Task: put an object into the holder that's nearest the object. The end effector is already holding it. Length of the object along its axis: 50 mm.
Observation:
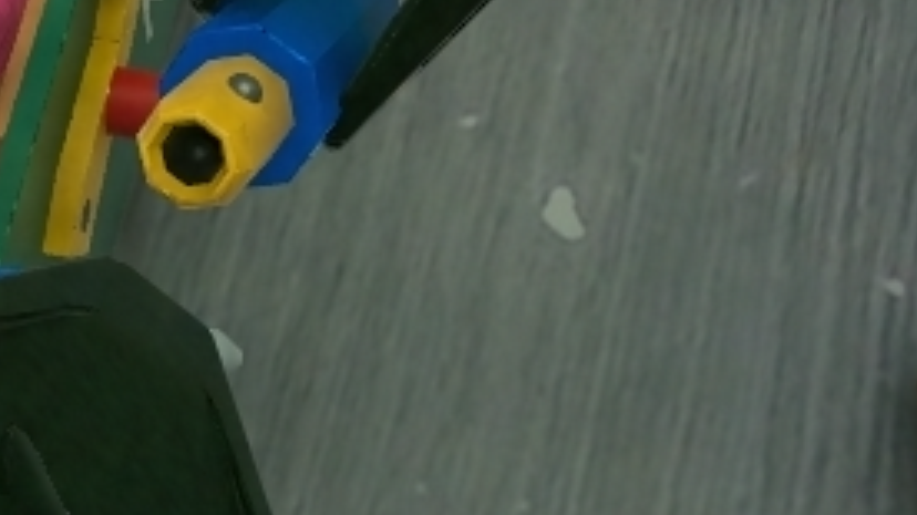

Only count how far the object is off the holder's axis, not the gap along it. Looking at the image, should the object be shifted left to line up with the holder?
Yes

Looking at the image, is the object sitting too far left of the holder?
No

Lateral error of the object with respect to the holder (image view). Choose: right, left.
Right

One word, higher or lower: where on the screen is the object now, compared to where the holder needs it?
lower
